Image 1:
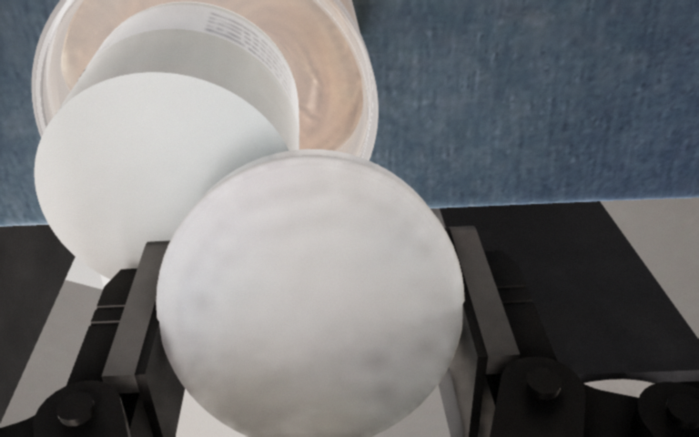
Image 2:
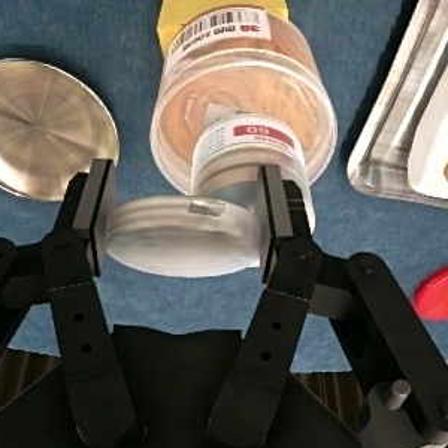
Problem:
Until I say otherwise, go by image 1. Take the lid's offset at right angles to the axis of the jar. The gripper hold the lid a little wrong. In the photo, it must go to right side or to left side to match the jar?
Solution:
Left side
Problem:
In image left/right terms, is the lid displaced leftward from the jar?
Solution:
No
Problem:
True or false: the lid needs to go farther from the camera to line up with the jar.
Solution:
False
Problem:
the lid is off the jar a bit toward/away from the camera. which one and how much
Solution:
away, 8.3 mm
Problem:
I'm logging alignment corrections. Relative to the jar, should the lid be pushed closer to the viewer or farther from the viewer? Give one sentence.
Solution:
It should be pushed closer to the viewer.
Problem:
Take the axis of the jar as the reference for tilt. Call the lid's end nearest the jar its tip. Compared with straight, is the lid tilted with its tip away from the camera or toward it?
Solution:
It's tilted with its tip away from the camera.
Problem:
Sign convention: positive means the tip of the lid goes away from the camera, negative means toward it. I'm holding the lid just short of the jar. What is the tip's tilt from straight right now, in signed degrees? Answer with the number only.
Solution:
20.3
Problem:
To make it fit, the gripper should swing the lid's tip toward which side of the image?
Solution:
Left
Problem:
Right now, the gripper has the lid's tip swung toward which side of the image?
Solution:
Right
